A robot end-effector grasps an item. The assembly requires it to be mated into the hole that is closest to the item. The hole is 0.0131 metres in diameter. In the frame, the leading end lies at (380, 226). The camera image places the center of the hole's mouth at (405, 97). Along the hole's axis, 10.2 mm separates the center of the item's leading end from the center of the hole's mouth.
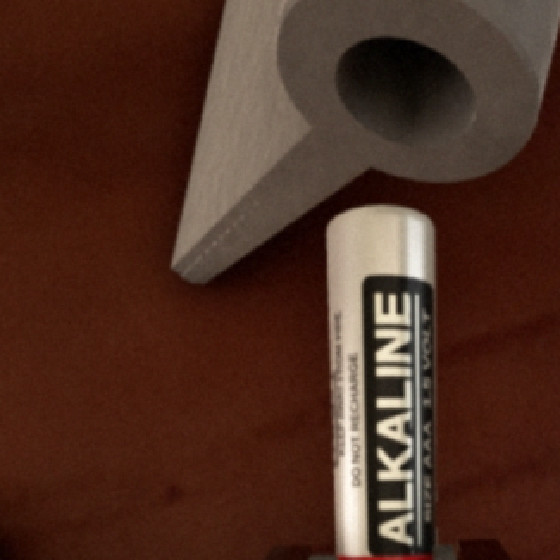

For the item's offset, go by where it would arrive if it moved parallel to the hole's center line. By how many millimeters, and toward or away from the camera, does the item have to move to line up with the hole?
2.6 mm toward the camera.
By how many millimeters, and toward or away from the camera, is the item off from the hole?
2.6 mm away from the camera.
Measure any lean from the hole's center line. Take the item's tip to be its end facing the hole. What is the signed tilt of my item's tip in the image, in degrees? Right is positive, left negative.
-15°
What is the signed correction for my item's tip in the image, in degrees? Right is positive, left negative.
15°
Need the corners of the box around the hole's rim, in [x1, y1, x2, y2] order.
[335, 36, 475, 147]
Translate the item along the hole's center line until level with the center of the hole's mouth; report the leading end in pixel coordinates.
(404, 117)
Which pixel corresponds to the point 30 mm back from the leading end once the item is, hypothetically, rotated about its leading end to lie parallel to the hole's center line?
(312, 535)
